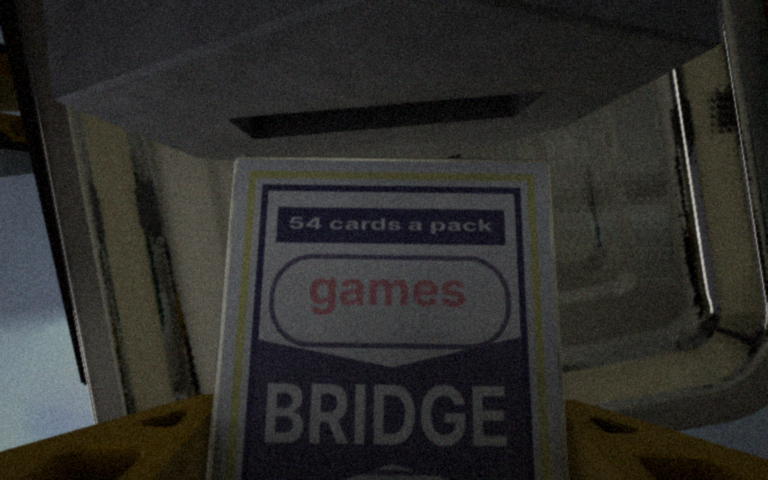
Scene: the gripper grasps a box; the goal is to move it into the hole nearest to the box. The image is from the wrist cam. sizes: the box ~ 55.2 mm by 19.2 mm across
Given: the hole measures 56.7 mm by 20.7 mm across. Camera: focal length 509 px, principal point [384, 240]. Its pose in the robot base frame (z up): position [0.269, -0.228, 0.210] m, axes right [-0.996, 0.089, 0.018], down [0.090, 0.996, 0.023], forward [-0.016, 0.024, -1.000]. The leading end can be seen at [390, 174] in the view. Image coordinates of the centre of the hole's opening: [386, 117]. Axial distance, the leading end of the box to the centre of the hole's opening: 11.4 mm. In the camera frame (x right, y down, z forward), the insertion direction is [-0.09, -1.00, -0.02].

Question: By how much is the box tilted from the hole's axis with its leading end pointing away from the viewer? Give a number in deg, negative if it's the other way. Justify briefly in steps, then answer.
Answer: If it were straight, the box would be seen about 84° from end-on
It's seen about 69° from end-on
Its rear end leans 84 - 69 = 15° toward the viewer, so its leading end points away from the viewer
Answer: +15

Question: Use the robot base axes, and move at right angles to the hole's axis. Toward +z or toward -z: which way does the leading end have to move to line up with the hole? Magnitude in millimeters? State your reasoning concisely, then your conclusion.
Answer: Move to the right ≈ 0.1 mm, along [-1.00, 0.00, 0.04]
Move away from the viewer ≈ 2.5 mm, along [-0.04, 0.00, -1.00]
z: 0.1 × 0.04 + 2.5 × -1.0 = -2.5 mm
Answer: 2.5 mm -z

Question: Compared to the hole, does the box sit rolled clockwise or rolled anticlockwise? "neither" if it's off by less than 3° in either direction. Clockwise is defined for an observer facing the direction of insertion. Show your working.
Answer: Across its leading end, its midline runs from [246, 172] to [535, 176]
Matched to the hole, that would run from [246, 171] to [534, 176]
So it's rolled about 1° anticlockwise
Answer: neither

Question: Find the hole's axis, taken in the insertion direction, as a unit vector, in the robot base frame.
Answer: [0.00, -1.00, 0.00]

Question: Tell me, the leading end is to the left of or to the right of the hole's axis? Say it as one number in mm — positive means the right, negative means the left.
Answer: -0.1

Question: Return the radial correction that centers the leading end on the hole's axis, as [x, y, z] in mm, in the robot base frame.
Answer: [-0.2, 0.0, -2.5]

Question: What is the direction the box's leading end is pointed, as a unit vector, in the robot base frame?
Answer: [-0.10, -0.96, -0.25]
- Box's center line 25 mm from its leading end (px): [389, 305]
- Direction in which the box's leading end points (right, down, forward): [0.01, -0.97, 0.23]
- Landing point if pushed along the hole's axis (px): [385, 114]
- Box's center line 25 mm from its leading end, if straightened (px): [402, 303]
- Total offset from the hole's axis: 2.5 mm
